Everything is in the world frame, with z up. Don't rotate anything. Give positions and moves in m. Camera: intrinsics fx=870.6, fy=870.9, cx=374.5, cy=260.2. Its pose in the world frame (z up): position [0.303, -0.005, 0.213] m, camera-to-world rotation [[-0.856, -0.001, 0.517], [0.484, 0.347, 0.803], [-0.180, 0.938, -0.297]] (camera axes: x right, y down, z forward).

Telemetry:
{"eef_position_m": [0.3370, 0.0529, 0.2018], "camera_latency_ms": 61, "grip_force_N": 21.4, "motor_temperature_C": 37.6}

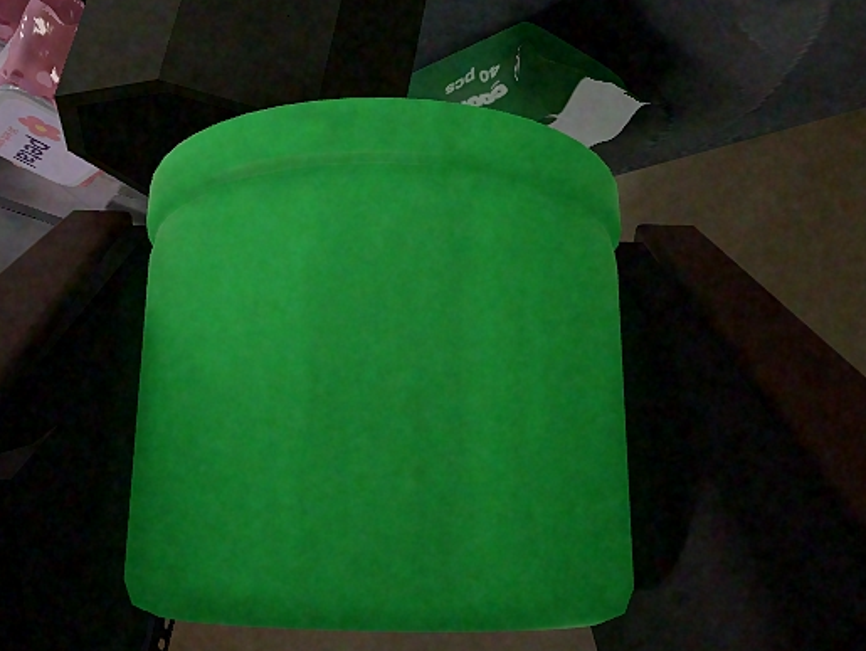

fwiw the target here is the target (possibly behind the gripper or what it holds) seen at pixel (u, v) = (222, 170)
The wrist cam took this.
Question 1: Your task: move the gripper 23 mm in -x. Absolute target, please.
[0.3140, 0.0529, 0.2018]
